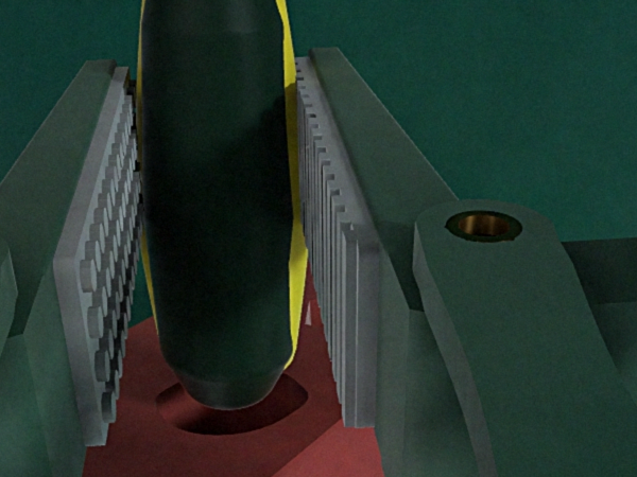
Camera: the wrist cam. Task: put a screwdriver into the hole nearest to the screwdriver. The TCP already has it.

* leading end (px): (230, 395)
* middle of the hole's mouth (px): (230, 398)
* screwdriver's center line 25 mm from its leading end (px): (224, 264)
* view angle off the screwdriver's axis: 58°
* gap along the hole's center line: 2.4 mm
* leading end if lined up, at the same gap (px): (229, 386)
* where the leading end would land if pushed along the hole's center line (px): (231, 406)
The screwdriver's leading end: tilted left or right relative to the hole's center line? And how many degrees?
left, 4°
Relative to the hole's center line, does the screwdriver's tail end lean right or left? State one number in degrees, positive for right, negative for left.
+4
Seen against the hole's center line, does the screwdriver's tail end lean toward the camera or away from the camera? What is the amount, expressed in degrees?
toward, 4°
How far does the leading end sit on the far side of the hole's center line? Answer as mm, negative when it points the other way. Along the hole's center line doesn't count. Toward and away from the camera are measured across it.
-3.2
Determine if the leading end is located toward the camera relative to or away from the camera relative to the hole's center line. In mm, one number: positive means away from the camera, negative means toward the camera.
-3.2
